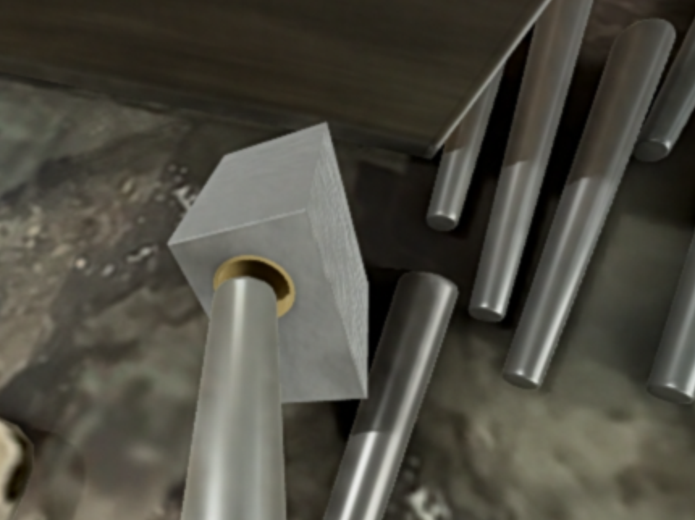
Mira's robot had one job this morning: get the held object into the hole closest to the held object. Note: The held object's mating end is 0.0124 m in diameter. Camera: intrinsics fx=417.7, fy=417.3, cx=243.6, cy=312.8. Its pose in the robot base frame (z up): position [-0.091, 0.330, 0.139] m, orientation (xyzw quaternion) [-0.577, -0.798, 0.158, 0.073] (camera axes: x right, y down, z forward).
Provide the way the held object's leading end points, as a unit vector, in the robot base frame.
[-0.91, -0.29, -0.30]
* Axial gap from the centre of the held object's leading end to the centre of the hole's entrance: 9 mm
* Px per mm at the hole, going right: 5.2
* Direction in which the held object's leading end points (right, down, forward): [0.04, -0.80, 0.60]
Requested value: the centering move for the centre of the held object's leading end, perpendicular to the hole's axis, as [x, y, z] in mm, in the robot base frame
[3.0, 0.3, -5.6]
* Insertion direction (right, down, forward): [0.22, -0.66, 0.72]
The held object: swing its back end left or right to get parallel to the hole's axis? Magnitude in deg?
Left, 12°
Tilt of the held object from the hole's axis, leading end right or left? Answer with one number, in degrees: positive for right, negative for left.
-12
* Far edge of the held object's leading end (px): (238, 313)
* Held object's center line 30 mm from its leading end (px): (235, 483)
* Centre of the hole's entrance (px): (253, 290)
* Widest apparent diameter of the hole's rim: 74 px
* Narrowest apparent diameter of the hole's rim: 56 px
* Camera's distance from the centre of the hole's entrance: 8.0 cm
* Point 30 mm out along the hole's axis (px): (210, 422)
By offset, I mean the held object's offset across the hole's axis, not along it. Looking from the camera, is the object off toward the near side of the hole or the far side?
Near side
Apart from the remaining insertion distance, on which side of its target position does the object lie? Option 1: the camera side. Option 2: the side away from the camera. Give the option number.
1
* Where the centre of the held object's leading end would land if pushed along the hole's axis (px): (256, 263)
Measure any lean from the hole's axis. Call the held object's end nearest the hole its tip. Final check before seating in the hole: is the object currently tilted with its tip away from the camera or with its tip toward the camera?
It is tilted with its tip 8° toward the camera.
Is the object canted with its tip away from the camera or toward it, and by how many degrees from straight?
Tip toward the camera, 8°
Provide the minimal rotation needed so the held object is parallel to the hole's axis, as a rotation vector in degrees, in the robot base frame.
[6, -10, -9]
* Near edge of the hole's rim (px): (263, 261)
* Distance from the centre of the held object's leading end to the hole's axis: 6 mm
